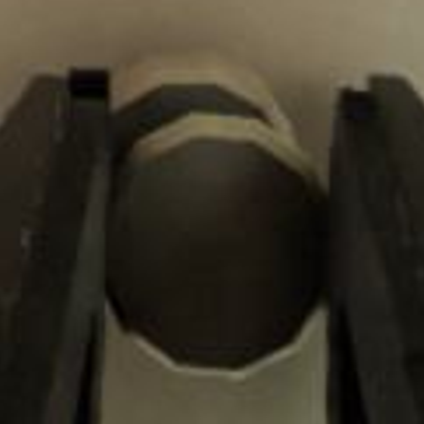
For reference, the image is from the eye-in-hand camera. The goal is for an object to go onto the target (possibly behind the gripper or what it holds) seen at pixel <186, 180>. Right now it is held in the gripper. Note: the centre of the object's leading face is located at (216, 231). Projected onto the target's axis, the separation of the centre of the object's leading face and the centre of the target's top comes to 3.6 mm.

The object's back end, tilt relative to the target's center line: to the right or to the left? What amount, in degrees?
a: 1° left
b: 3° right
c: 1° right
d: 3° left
d

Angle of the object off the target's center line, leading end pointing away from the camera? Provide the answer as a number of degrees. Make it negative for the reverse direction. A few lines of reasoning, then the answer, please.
Leading end at (216, 231)
10 mm back along its center line: (218, 279)
If it were straight, that would be at (236, 320)
The difference has a component of 40.6 px nearer to the camera
At about 15.11 px/mm, that's 40.6 / 15.11 = 2.7 mm
Its back end leans asin(2.7 / 10) = 16° that way, so its leading end points further from the camera
Answer: 16

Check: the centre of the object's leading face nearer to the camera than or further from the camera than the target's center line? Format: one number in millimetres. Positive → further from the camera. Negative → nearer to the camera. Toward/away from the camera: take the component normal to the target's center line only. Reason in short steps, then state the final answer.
Leading end at (216, 231), target at (186, 180)
Gap along the axis ≈ 3.6 mm
Pushed straight on, it lands at (209, 203)
Its miss has a component of 28.3 px further from the camera
Scale that way ≈ 13.25 px/mm
Offset = 28.3 / 13.25 = 2.1 mm
Answer: 2.1
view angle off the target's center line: 29°
